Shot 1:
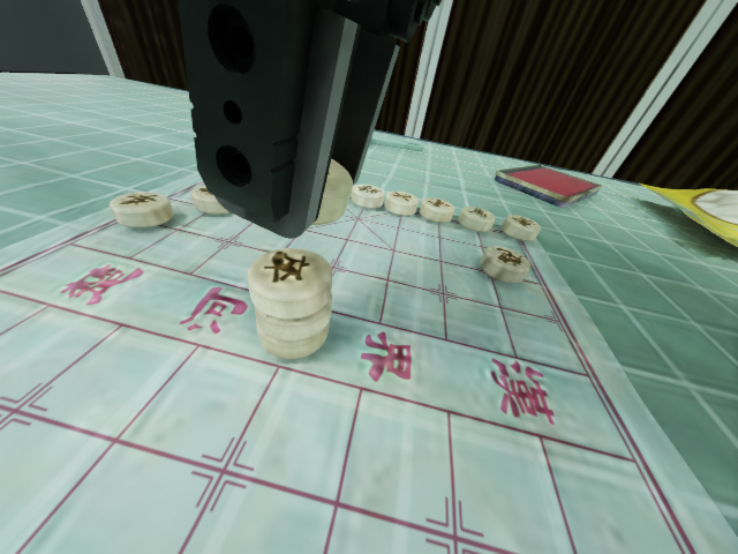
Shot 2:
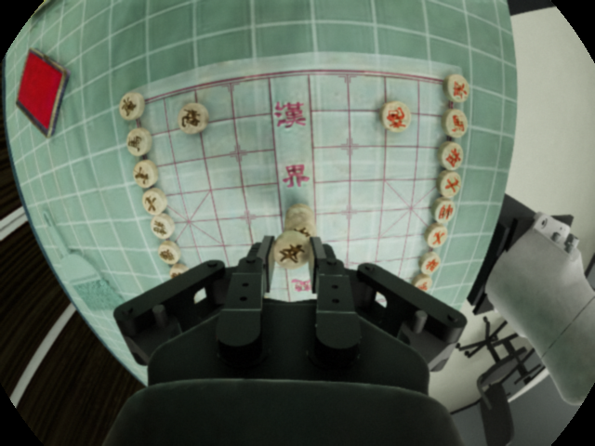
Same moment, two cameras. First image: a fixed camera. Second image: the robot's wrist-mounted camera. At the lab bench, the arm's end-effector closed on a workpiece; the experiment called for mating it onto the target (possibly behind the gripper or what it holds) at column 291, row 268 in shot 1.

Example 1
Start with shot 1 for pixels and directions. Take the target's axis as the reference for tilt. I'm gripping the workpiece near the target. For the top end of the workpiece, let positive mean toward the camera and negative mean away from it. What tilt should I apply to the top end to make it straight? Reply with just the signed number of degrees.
-6
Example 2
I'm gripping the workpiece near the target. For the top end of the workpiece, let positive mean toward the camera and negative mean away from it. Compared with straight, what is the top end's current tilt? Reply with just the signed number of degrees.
6
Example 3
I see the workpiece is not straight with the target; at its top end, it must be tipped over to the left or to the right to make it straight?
It must be tipped to the left.
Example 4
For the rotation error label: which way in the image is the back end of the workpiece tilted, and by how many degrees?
Right, 9°
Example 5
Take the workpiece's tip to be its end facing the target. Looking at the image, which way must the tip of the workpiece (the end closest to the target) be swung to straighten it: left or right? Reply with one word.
right
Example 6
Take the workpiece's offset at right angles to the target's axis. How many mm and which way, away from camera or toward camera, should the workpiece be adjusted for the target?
4.9 mm toward the camera.
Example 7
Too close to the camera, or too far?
Too far.
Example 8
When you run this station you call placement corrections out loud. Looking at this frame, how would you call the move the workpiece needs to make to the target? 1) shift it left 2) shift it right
1
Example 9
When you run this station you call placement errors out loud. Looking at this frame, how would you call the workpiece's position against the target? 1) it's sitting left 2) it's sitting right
2
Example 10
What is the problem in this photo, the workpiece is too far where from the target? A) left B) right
B
